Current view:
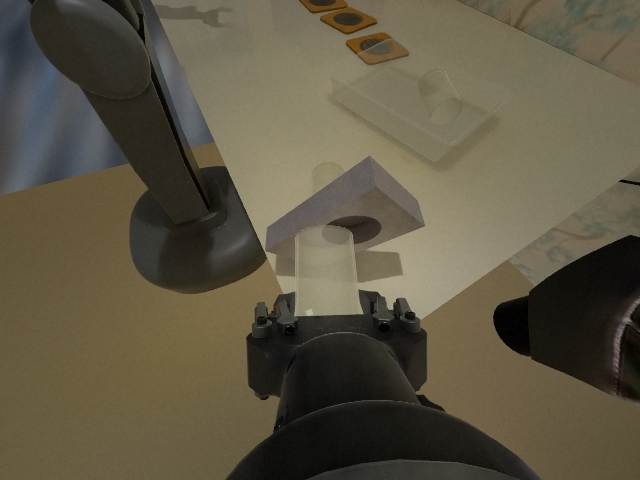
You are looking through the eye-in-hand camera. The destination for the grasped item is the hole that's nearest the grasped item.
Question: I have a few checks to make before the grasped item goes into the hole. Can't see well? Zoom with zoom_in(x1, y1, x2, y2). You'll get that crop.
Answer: zoom_in(220, 170, 400, 350)
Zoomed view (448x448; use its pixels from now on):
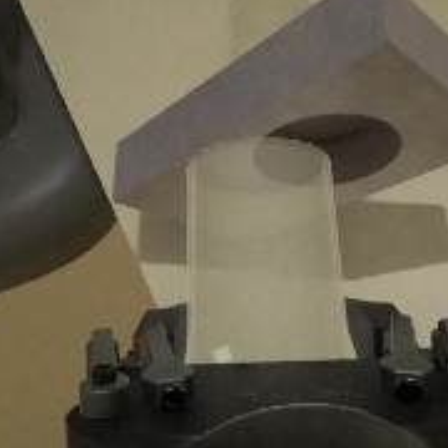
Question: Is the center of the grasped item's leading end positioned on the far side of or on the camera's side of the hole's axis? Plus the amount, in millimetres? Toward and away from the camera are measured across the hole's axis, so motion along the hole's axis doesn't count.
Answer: Unclear from this view: somewhere between 12.0 mm to the camera's side and 2.0 mm to the camera's side. A closer look or another angle would help.
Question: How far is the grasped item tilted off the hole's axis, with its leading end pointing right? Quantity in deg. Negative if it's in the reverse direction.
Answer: 1
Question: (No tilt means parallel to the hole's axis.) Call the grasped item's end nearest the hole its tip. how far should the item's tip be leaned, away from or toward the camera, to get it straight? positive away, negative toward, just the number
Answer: +4°
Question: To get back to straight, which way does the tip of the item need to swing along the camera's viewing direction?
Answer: Away from the camera
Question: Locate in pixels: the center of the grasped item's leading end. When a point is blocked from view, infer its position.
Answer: (258, 168)
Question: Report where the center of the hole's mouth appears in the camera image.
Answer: (326, 154)
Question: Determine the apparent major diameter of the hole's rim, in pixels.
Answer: 150 px
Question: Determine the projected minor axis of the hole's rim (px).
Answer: 71 px
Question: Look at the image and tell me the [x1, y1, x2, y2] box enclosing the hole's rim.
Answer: [253, 113, 401, 186]
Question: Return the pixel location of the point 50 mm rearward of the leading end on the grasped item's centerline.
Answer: (264, 281)
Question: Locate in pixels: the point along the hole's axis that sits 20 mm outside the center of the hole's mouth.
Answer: (331, 194)
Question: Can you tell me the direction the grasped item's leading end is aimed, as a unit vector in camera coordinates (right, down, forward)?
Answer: [-0.04, -0.92, 0.39]
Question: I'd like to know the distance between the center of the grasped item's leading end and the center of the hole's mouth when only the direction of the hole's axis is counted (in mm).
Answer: 6.9 mm
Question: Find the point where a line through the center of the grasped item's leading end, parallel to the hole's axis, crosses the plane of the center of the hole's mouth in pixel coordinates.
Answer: (258, 154)
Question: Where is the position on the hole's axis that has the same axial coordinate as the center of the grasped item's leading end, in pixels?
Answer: (328, 168)
